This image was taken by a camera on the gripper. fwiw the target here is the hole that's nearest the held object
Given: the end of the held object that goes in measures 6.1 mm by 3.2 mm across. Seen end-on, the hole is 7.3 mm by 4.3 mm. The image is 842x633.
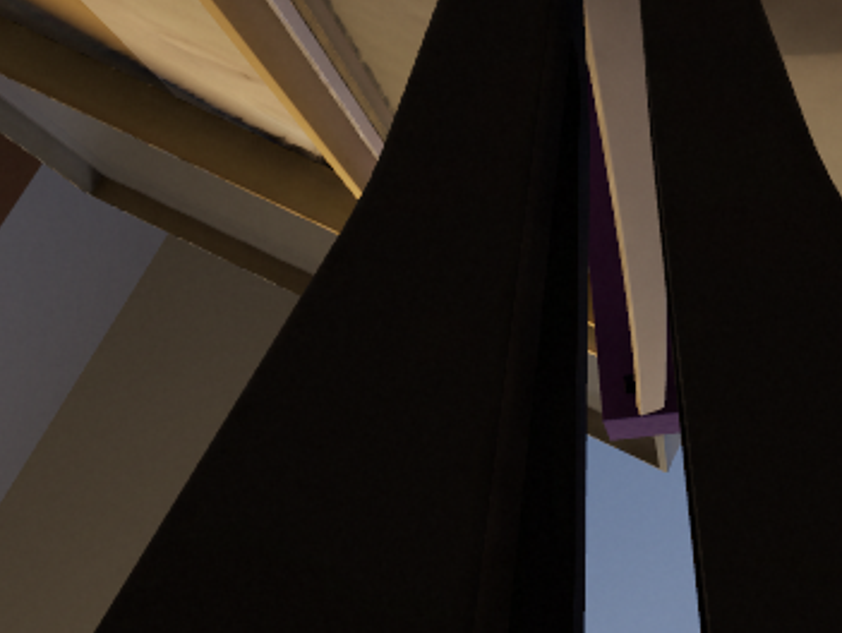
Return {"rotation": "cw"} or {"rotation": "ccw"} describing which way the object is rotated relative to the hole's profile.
{"rotation": "ccw"}
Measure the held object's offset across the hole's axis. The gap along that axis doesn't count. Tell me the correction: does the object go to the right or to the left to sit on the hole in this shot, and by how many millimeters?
To the left, 2.7 millimeters
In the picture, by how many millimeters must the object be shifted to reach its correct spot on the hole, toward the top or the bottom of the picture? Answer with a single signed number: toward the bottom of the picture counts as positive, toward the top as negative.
-5.5 mm
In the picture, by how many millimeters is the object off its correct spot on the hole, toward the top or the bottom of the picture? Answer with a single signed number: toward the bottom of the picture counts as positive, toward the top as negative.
+5.5 mm
